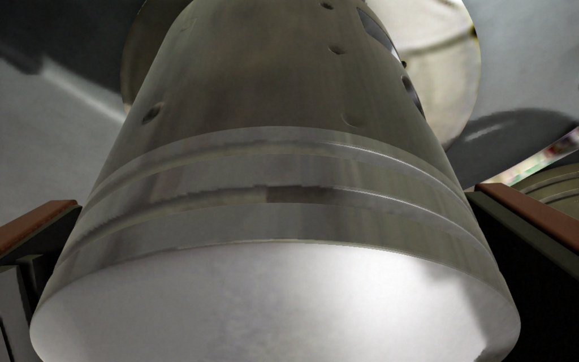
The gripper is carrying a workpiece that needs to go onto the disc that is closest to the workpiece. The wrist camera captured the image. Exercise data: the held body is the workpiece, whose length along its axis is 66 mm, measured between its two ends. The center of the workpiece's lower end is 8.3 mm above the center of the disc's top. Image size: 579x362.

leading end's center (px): x=279, y=101
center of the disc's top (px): x=300, y=123
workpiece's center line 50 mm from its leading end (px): x=279, y=294
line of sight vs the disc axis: 42°
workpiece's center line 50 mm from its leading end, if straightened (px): x=280, y=306
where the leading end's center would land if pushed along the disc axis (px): x=279, y=80

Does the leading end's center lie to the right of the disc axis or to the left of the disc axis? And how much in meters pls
left, 0.0052 m

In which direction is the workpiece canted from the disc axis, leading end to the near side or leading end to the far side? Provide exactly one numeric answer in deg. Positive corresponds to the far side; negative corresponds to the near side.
5

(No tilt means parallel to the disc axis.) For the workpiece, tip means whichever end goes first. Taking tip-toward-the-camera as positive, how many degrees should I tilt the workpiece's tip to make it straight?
5 degrees

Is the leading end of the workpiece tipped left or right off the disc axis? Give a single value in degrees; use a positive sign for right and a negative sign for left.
0

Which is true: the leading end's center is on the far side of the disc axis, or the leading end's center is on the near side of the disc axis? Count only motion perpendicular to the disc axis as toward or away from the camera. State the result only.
near side

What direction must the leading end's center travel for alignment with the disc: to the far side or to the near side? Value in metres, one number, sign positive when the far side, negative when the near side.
0.0150
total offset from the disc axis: 0.0159 m
